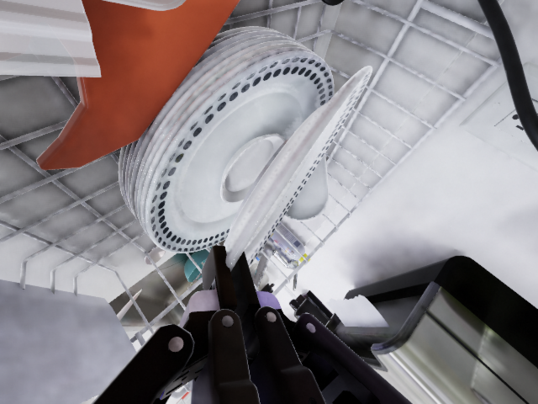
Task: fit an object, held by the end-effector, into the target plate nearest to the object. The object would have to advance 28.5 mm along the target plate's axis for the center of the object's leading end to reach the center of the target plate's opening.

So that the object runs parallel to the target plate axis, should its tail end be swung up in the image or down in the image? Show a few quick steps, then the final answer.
Leading end at (268, 187)
20 mm back along its center line: (283, 197)
If it were straight, that would be at (281, 199)
The difference has a component of 3.1 px up in the image
At about 0.94 px/mm, that's 3.1 / 0.94 = 3.3 mm
Its tail end leans asin(3.3 / 20) = 9° that way, so its leading end points down in the image
Answer: Down

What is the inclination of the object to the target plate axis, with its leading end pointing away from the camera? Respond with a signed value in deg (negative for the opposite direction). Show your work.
If it were straight, the object would be seen about 70° from end-on
It's seen about 81° from end-on
Its tail end leans 81 - 70 = 11° away from the camera, so its leading end points towards the camera
Answer: -11

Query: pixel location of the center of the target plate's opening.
(258, 175)

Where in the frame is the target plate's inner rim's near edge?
(198, 119)

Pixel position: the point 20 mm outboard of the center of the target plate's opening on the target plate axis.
(269, 186)

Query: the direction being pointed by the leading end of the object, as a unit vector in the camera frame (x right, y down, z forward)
[-0.82, -0.55, 0.12]

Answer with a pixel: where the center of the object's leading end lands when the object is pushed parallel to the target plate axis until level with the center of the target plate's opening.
(251, 171)
